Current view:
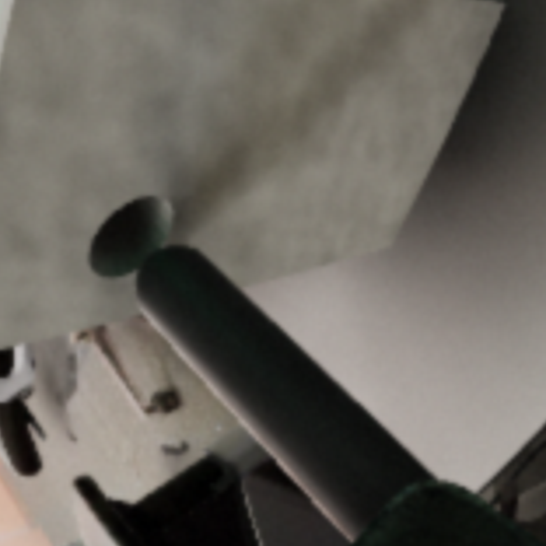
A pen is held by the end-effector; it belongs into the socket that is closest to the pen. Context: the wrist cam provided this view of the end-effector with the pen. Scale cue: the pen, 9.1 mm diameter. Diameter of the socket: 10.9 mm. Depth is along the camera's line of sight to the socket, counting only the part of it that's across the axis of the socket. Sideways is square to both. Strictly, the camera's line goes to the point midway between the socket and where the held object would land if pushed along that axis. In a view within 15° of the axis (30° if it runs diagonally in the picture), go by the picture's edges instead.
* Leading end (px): (161, 270)
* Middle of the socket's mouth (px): (131, 238)
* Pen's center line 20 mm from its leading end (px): (275, 388)
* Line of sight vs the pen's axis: 53 degrees
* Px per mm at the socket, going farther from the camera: 5.4
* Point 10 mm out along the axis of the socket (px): (187, 296)
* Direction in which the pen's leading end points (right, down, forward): [-0.50, -0.50, 0.71]
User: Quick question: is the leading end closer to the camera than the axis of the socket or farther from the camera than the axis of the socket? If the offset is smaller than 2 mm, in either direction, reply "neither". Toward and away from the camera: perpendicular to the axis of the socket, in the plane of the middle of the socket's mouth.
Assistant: Farther
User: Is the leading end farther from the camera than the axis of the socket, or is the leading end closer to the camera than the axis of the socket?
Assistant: Farther
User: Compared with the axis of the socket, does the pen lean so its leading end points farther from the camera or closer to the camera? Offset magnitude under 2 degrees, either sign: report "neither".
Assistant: Farther
